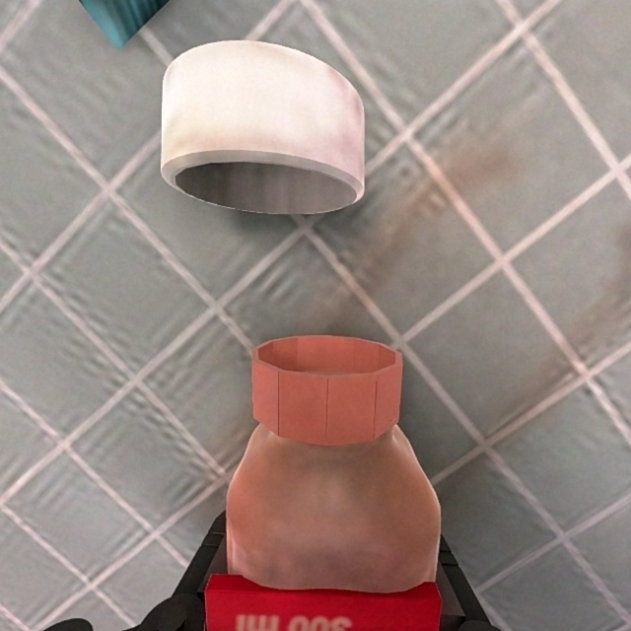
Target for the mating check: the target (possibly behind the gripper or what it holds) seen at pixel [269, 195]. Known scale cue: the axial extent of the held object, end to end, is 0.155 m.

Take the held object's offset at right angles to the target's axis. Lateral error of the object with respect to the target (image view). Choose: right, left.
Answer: Right

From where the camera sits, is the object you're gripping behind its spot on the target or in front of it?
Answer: In front

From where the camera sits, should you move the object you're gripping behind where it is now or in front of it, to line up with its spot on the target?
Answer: Behind
